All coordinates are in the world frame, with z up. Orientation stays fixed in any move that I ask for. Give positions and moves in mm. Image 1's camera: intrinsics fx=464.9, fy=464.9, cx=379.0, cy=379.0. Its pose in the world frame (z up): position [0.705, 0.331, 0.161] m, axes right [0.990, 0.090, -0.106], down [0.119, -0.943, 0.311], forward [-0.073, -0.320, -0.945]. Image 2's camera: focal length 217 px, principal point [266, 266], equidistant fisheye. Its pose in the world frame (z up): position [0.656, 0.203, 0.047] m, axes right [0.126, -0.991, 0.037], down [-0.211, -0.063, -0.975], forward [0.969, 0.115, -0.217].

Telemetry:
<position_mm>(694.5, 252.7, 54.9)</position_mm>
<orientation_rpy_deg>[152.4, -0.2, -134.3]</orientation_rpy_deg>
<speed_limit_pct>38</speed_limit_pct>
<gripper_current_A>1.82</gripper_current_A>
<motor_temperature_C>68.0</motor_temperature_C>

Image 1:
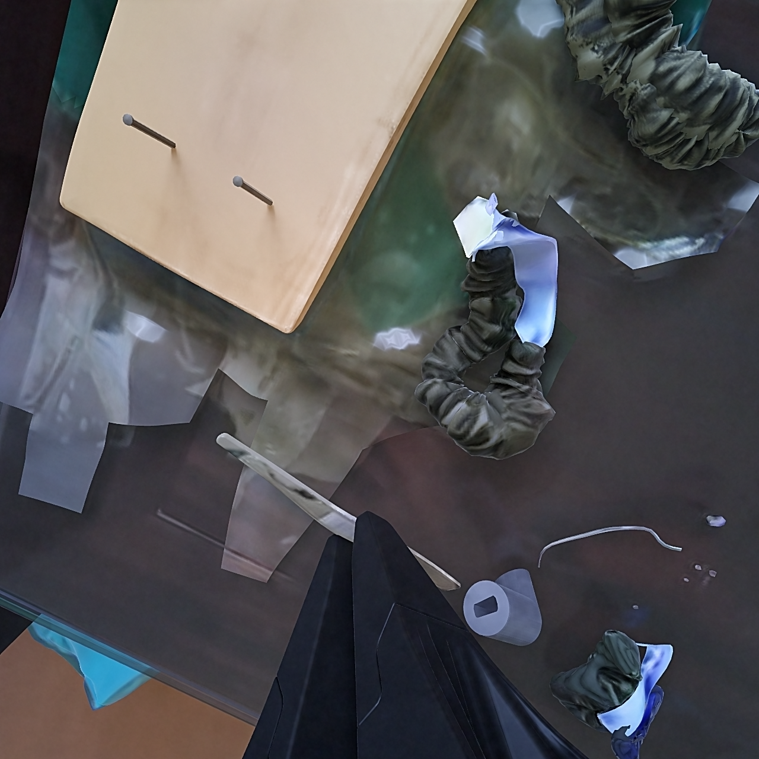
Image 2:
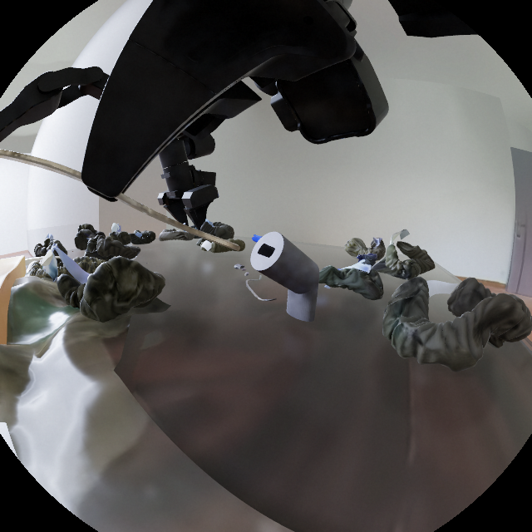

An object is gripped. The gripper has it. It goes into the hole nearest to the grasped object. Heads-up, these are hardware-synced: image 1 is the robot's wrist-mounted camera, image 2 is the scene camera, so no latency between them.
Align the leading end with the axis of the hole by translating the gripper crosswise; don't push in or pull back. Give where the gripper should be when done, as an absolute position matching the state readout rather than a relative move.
(698.2, 252.6, 59.4)
